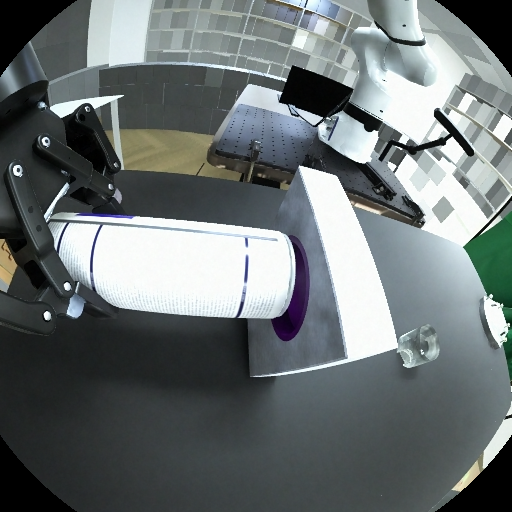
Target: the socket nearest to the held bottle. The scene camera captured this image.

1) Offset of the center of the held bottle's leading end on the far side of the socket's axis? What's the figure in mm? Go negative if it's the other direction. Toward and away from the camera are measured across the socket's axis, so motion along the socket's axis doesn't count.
5.5
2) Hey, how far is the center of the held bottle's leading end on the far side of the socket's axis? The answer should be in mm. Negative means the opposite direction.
5.5
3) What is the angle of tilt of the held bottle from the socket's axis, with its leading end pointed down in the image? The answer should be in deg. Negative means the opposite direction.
-0.3
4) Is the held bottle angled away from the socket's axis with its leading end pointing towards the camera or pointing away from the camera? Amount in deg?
1.1 deg away
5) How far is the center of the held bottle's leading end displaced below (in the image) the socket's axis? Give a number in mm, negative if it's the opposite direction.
-8.7
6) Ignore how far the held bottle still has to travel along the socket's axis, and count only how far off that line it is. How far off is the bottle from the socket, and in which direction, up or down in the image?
8.7 mm up
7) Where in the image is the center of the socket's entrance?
x=284, y=288
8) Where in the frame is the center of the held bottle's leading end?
x=278, y=275
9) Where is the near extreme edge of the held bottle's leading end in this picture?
x=296, y=274
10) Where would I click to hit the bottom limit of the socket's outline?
x=281, y=333
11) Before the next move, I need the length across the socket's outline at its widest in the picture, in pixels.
94
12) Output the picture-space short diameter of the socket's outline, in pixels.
36
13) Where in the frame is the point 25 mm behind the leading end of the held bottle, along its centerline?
x=242, y=272
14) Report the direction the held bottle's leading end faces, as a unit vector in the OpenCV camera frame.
[0.96, 0.09, 0.25]
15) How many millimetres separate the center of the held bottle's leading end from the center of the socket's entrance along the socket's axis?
3.3 mm
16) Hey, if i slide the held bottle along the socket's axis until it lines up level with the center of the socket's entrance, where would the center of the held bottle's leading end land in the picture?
x=282, y=275
